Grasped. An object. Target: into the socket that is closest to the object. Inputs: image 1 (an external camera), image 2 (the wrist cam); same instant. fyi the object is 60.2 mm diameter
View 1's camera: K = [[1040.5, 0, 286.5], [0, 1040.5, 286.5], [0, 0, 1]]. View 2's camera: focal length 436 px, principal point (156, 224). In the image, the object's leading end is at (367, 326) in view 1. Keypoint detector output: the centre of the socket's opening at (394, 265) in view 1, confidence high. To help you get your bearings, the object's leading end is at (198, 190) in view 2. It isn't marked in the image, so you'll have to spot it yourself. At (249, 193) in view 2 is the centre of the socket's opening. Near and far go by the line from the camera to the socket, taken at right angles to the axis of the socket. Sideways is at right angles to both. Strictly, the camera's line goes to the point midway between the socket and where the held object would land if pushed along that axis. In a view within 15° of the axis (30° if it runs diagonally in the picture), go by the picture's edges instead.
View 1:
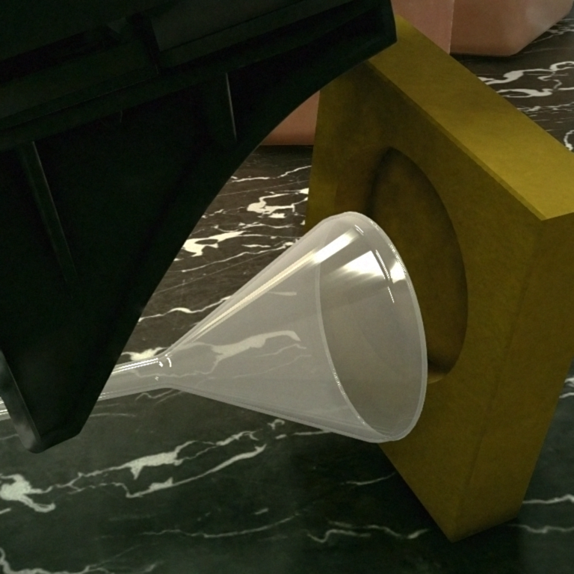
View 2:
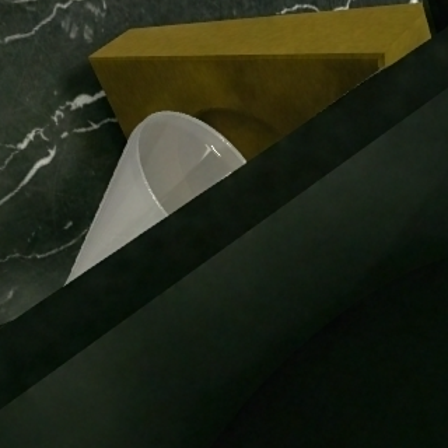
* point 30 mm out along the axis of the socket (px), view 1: (288, 293)
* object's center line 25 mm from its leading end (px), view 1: (279, 345)
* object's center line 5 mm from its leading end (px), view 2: (188, 199)
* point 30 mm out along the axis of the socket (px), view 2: (187, 255)
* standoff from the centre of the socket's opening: 5.0 mm
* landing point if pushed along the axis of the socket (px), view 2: (207, 182)
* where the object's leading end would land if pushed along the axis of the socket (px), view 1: (384, 321)
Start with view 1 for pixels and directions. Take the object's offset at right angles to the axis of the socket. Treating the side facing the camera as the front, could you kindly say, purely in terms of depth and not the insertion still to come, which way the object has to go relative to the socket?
Toward the front
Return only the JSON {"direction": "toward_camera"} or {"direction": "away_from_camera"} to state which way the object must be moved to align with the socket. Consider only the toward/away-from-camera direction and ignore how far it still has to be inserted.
{"direction": "toward_camera"}
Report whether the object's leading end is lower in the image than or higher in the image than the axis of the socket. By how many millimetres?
13.1 mm lower
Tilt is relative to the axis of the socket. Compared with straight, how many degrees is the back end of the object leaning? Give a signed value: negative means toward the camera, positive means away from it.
+2°
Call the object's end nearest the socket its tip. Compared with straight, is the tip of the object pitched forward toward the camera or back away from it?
The tip is pitched forward toward the camera.
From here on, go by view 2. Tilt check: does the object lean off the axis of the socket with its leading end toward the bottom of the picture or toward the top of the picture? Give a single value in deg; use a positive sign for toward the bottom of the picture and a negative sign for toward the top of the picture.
2
